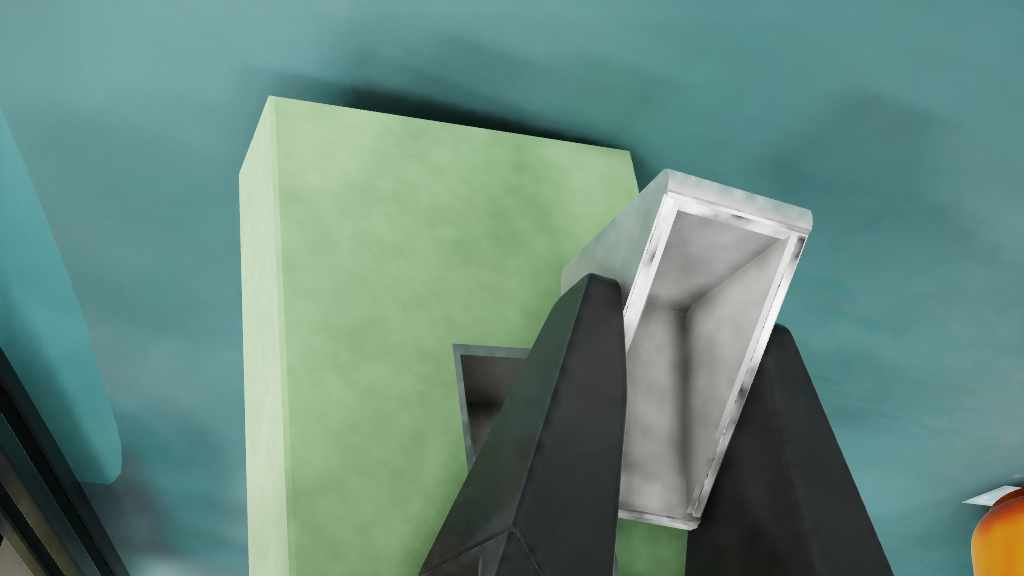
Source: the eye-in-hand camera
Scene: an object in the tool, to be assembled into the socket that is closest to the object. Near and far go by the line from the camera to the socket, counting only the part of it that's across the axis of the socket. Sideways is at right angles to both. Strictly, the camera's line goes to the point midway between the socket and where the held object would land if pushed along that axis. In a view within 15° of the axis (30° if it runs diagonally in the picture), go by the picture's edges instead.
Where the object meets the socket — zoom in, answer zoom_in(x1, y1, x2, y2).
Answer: zoom_in(370, 76, 870, 576)
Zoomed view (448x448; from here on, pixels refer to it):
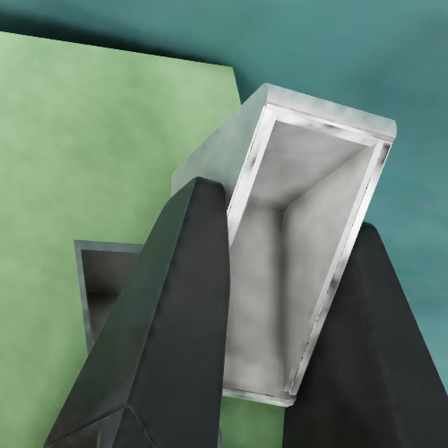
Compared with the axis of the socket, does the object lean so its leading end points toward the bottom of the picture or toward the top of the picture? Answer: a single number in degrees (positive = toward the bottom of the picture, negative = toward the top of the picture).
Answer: -3
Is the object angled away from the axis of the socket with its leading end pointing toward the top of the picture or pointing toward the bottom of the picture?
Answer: up
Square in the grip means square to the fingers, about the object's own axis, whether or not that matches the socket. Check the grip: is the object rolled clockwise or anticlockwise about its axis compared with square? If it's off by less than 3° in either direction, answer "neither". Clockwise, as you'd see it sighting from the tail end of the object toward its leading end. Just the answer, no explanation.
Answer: neither
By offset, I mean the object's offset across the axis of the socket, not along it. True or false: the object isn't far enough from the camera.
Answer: True
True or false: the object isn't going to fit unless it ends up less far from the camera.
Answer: False
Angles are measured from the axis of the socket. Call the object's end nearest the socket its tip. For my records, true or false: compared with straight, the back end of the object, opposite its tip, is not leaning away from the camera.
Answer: True
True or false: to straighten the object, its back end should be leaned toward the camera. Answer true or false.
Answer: false
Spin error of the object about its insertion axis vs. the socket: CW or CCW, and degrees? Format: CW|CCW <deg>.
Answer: CW 10
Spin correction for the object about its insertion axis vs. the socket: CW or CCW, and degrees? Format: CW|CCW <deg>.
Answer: CCW 10
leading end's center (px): x=227, y=287
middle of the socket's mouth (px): x=147, y=342
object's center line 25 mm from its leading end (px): x=325, y=220
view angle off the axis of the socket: 33°
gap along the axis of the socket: 2.68 cm
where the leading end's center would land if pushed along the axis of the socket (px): x=147, y=355
